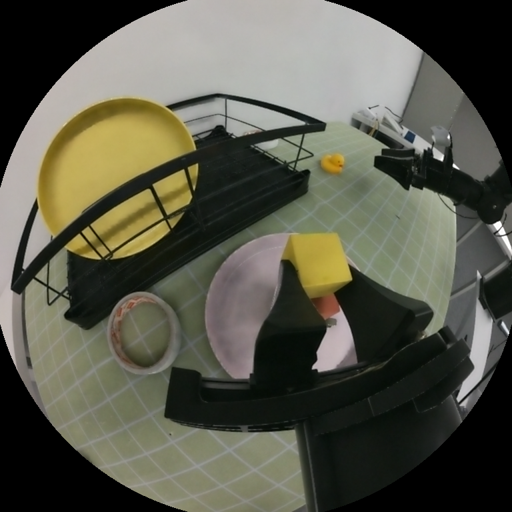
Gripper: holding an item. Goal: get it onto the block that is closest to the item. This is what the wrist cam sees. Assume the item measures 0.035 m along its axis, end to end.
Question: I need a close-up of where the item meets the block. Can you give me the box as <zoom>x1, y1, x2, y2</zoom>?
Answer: <zoom>250, 220, 390, 360</zoom>
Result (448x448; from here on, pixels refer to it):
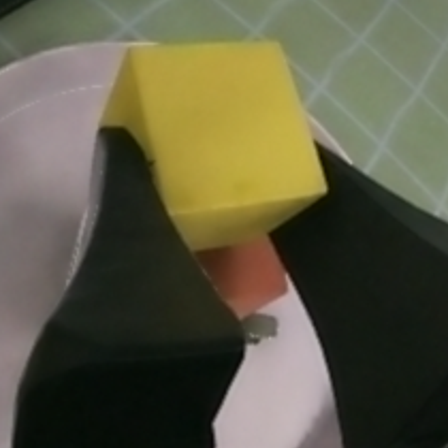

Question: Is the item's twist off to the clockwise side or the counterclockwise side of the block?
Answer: counterclockwise

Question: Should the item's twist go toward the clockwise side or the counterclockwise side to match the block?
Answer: clockwise

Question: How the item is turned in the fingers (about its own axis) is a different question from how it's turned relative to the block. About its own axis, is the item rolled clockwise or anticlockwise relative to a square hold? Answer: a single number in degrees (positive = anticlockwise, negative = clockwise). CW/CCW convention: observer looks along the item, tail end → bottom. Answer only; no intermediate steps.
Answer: 6

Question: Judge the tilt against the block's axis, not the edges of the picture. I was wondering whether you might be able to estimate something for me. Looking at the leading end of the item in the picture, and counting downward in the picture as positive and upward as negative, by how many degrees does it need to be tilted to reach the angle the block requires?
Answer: +3°

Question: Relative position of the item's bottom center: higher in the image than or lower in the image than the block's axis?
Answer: Higher

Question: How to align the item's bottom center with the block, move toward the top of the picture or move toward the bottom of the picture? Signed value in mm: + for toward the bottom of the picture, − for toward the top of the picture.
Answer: 10.4
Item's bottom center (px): [177, 182]
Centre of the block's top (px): [215, 229]
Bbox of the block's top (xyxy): [137, 162, 291, 305]
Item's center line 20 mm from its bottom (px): [205, 148]
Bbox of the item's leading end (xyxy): [96, 113, 257, 261]
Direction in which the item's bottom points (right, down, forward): [-0.05, 0.45, 0.89]
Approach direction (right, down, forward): [-0.04, 0.50, 0.86]
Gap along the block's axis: 4.6 mm
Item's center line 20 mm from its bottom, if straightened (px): [204, 143]
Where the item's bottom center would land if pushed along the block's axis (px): [172, 190]
